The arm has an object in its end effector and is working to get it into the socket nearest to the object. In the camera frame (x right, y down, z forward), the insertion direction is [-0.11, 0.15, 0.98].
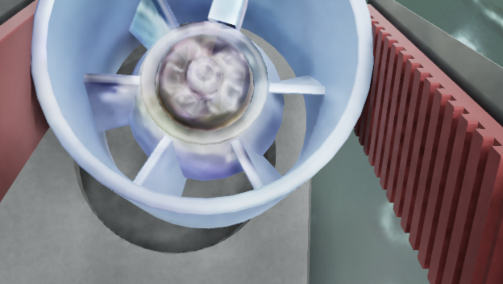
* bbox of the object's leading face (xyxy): [95, 13, 315, 228]
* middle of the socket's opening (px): (176, 150)

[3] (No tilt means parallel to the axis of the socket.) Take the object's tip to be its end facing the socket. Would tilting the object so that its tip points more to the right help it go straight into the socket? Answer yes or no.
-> no

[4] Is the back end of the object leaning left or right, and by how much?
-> Left, 5°

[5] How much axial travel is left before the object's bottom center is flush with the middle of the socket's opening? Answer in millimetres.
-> Unclear when looking along the axis: roughly 23 to 42 mm. A side view would help.
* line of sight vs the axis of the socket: 9°
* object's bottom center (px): (205, 117)
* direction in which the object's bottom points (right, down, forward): [-0.02, 0.17, 0.99]

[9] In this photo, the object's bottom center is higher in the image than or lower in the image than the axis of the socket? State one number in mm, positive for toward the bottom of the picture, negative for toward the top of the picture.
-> -3.9
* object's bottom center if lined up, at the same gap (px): (180, 132)

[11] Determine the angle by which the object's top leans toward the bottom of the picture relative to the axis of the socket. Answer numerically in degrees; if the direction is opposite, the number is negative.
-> -1
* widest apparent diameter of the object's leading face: 220 px
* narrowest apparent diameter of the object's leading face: 214 px
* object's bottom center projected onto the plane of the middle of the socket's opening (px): (197, 137)
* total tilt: 5°
